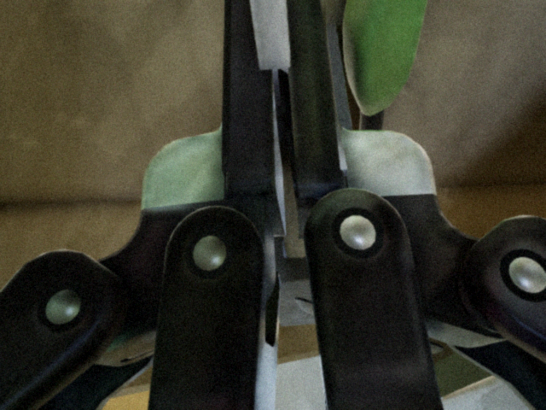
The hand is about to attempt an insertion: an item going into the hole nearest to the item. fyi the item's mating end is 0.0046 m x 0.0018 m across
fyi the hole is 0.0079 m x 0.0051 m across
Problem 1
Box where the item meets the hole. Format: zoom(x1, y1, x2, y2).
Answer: zoom(220, 170, 370, 320)
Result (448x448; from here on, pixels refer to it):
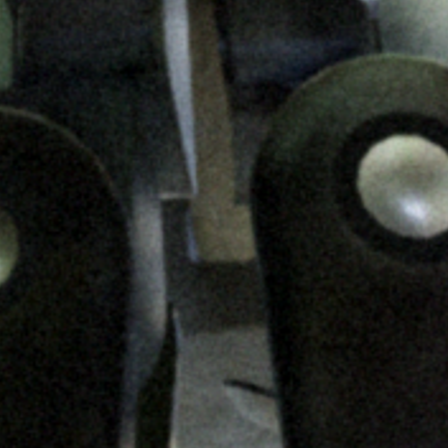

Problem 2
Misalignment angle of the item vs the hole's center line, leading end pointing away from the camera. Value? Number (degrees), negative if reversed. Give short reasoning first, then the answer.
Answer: If it were straight, the item would be seen about 23° from end-on
It's seen about 30° from end-on
Its tail end leans 30 - 23 = 7° further from the camera, so its leading end points nearer to the camera
Final answer: -7

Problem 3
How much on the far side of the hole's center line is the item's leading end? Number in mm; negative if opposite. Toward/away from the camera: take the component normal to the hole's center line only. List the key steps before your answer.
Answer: Leading end at [227, 254], hole at [234, 228]
Gap along the axis ≈ 3.0 mm
Pushed straight in, it lands at [230, 268]
Its miss has a component of 38.5 px nearer to the camera
Scale that way ≈ 11.33 px/mm
Offset = 38.5 / 11.33 = 3.4 mm
Final answer: -3.4

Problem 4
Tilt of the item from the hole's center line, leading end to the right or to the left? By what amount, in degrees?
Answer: left, 2°

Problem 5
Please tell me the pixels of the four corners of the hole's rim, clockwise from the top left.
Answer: [185, 205], [279, 196], [285, 253], [188, 261]

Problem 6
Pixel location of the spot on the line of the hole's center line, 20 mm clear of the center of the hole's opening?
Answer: [214, 115]

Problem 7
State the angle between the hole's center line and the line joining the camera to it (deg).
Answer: 24°

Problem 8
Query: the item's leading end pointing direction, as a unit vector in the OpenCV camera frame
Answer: [0.09, 0.59, 0.80]

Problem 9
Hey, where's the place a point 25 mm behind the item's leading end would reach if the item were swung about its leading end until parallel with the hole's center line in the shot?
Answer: [198, 105]
